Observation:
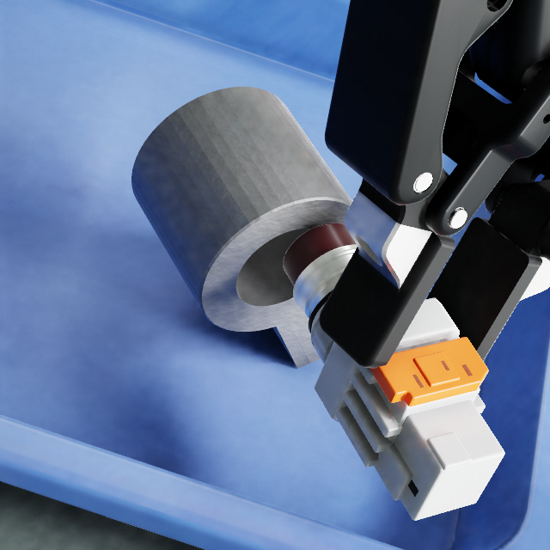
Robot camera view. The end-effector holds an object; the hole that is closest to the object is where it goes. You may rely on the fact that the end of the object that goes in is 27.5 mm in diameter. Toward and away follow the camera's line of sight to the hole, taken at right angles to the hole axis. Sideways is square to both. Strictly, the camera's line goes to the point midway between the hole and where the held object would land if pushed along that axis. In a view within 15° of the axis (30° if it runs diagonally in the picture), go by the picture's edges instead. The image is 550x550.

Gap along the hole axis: 1.7 mm
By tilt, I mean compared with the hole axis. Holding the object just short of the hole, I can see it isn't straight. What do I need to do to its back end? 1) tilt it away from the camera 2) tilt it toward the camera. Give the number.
2
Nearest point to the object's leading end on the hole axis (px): [287, 272]
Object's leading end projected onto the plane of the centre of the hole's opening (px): [313, 243]
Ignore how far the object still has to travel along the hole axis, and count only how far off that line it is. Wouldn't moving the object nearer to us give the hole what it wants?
No
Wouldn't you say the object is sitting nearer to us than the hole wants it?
Yes
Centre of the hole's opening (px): [285, 267]
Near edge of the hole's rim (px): [267, 241]
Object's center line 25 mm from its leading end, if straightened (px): [360, 313]
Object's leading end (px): [316, 247]
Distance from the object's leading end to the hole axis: 10.3 mm
